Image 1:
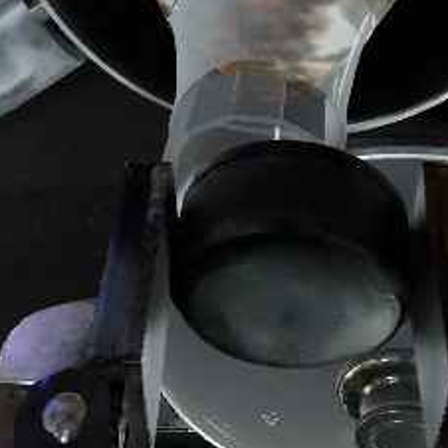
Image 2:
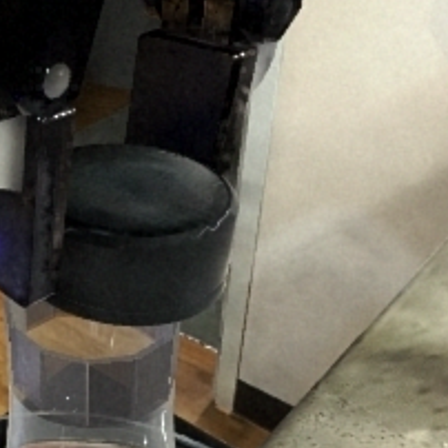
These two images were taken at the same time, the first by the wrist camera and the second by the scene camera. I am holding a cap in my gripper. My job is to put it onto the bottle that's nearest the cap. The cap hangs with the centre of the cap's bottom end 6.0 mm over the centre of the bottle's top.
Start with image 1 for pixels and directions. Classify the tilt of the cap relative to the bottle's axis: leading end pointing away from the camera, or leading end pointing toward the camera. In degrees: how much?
toward, 4 degrees

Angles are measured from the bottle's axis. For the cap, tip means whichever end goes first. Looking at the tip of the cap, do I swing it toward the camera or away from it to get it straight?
Away

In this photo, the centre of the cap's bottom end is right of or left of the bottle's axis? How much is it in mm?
right, 8.1 mm

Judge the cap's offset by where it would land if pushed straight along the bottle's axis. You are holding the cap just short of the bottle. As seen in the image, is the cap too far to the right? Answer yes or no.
Yes
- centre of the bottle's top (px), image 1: [252, 188]
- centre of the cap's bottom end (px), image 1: [295, 213]
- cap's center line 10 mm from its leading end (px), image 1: [293, 259]
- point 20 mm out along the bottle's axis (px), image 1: [241, 272]
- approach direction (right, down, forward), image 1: [0.07, -0.53, 0.85]
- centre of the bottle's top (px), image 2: [88, 305]
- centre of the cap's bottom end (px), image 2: [116, 265]
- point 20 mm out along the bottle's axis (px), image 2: [88, 221]
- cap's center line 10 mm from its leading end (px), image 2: [121, 225]
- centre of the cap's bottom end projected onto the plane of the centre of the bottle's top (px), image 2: [116, 289]
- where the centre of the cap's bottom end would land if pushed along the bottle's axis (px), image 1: [296, 190]
